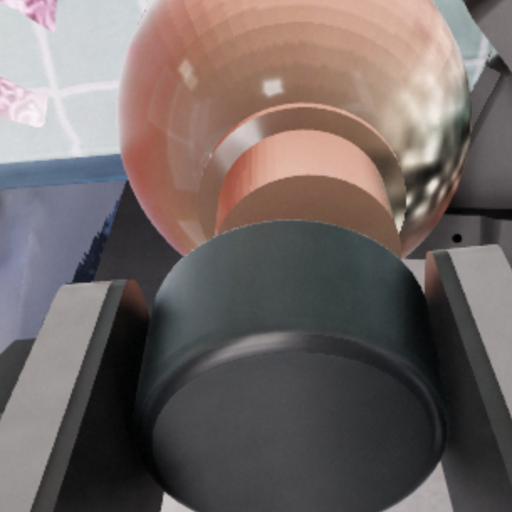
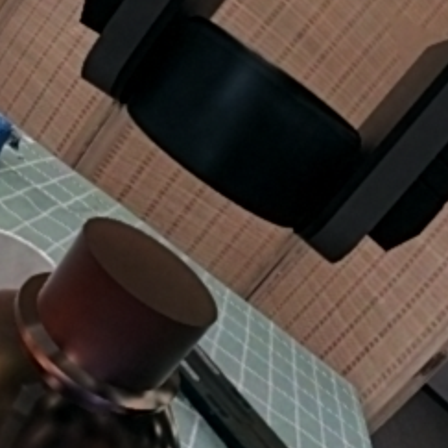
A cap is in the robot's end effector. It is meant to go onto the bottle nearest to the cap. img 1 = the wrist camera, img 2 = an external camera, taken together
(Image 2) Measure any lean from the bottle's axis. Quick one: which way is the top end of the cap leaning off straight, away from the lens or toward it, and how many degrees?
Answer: Toward the lens, 3°
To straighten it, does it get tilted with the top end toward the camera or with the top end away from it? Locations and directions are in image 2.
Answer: Top away
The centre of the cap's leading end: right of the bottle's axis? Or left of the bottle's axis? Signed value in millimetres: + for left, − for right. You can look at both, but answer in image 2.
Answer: 2.6
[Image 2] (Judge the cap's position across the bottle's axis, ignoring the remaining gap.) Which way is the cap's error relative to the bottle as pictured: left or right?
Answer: Left
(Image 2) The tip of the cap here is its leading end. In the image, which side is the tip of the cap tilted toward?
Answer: Right
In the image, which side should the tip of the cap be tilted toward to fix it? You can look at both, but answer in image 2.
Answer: Left
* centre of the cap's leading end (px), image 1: [291, 335]
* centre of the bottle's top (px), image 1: [308, 261]
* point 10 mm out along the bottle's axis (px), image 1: [312, 305]
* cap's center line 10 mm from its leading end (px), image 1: [292, 401]
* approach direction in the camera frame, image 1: [-0.06, -0.63, 0.78]
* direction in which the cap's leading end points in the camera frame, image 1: [-0.04, -0.67, 0.74]
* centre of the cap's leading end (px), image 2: [213, 161]
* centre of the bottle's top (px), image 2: [153, 268]
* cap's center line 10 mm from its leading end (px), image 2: [254, 107]
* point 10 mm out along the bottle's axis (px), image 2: [192, 217]
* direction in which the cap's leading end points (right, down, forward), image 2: [-0.58, 0.69, 0.43]
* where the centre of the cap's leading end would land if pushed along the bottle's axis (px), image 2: [143, 254]
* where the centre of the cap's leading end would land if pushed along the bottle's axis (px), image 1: [287, 249]
